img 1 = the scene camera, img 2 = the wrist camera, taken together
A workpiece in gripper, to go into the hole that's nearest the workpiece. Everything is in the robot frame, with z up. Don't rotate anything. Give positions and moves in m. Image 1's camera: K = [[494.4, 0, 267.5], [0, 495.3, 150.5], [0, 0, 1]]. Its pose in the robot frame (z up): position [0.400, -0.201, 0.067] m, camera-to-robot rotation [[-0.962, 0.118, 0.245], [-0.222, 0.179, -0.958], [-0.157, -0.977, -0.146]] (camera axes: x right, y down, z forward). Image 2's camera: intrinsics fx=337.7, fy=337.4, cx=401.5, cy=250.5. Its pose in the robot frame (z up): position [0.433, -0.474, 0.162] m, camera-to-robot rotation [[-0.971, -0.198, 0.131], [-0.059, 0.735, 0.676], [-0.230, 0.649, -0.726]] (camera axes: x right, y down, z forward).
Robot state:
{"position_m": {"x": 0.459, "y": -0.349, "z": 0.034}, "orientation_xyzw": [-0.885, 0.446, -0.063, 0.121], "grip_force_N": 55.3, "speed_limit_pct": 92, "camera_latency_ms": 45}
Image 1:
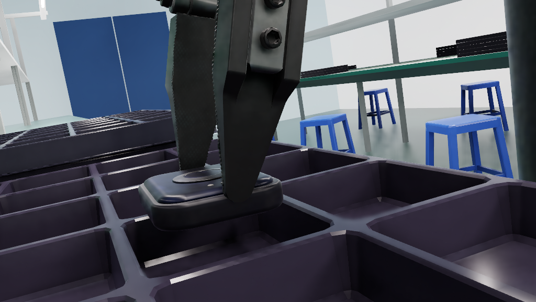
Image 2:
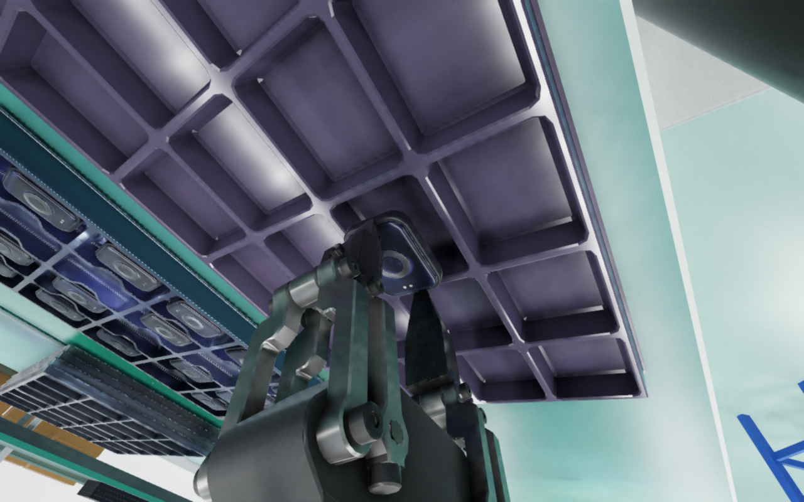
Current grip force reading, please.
55.3 N

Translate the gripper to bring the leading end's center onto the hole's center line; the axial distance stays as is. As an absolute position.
{"x": 0.458, "y": -0.352, "z": 0.034}
